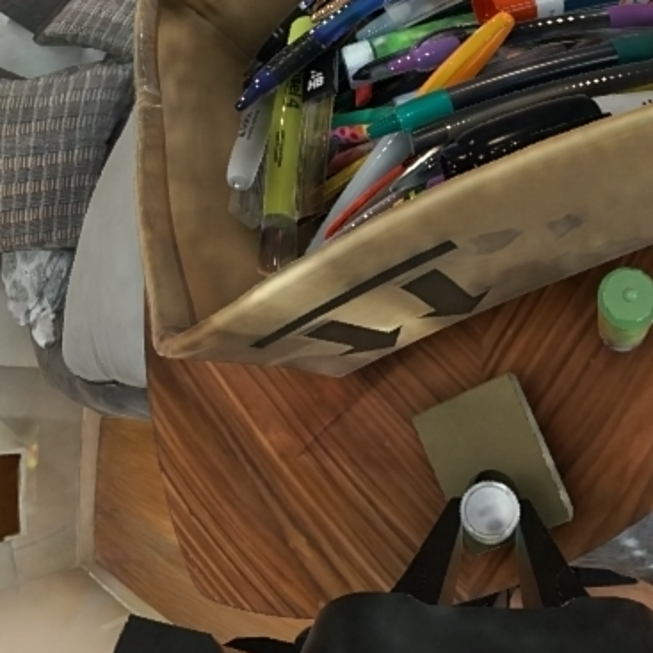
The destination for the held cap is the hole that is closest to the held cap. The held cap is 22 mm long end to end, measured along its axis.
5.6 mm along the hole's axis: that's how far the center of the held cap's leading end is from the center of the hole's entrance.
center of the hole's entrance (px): (491, 497)
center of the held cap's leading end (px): (489, 518)
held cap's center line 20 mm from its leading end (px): (490, 511)
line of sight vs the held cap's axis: 6 degrees
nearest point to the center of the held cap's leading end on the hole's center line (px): (488, 500)
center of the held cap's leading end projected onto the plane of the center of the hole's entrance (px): (493, 514)
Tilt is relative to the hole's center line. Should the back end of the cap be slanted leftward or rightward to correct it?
It should be slanted leftward.
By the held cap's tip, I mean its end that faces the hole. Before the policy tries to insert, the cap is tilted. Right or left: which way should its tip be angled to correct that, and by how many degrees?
Right, 12 degrees
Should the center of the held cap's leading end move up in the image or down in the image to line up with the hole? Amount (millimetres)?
up, 7 mm
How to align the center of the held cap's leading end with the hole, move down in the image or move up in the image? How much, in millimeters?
up, 7 mm
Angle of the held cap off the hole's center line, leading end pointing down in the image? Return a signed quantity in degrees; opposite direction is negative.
+20
